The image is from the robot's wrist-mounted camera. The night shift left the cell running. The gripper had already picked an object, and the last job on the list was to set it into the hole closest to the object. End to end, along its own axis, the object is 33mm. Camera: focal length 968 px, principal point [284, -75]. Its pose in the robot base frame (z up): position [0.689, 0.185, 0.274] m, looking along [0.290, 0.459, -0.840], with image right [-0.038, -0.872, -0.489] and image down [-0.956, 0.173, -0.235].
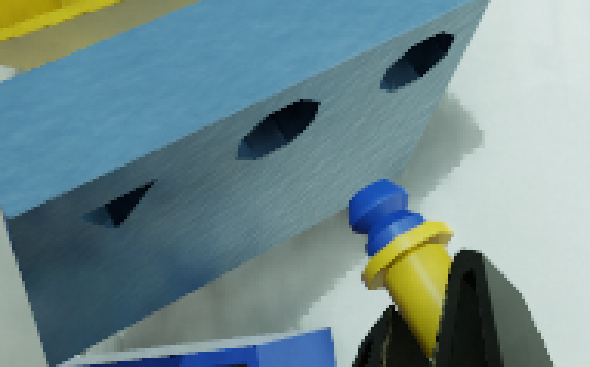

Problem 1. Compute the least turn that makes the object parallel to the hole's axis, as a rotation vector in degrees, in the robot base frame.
[2, -3, 0]
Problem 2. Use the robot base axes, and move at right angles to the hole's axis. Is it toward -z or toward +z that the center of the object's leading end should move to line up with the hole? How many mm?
+z, 7.0 mm
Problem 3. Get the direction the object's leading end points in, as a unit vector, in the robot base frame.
[0.83, 0.55, -0.07]
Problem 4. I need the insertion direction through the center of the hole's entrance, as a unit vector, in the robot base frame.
[0.83, 0.56, 0.00]
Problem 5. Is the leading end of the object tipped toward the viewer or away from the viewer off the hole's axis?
away
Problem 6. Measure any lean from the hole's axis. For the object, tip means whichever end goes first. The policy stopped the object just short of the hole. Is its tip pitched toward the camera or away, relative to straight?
Its tip is pitched away from the camera.
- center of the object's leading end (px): [368, 194]
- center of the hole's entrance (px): [278, 130]
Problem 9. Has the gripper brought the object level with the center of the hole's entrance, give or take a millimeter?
no
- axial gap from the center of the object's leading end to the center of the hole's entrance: 20.8 mm
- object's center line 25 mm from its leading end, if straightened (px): [441, 301]
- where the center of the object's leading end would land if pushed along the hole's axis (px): [314, 114]
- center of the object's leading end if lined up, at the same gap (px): [332, 213]
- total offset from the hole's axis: 9.4 mm
